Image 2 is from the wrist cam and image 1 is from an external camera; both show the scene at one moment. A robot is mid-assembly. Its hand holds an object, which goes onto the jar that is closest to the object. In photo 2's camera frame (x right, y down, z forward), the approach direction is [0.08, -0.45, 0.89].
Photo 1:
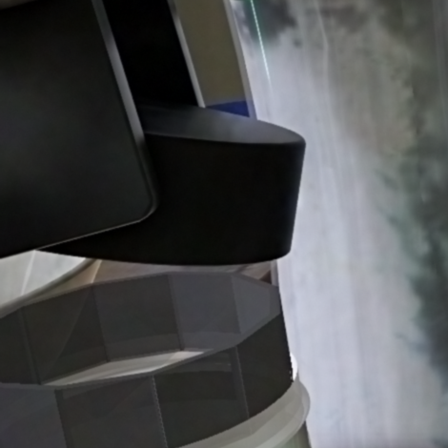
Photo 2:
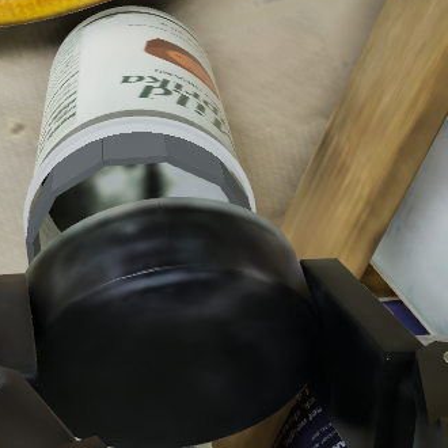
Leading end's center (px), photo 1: [102, 223]

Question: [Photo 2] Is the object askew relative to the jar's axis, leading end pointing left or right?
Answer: Left

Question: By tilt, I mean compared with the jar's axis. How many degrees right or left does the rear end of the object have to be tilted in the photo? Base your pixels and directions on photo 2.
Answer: 5.3° left.

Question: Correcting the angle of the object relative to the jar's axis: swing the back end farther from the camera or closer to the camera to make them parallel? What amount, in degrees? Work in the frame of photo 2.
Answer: 17.2 deg closer
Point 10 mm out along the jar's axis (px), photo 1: [104, 255]
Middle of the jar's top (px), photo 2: [141, 261]
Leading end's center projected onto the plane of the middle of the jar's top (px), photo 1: [121, 318]

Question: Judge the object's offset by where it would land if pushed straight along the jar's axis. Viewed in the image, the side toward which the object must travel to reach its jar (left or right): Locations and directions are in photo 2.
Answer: Left
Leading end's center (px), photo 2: [157, 299]
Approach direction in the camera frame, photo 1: [0.11, 0.94, 0.32]
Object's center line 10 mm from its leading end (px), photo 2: [166, 342]
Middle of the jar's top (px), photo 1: [118, 324]
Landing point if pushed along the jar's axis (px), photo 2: [153, 261]
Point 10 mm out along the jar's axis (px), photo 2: [143, 288]
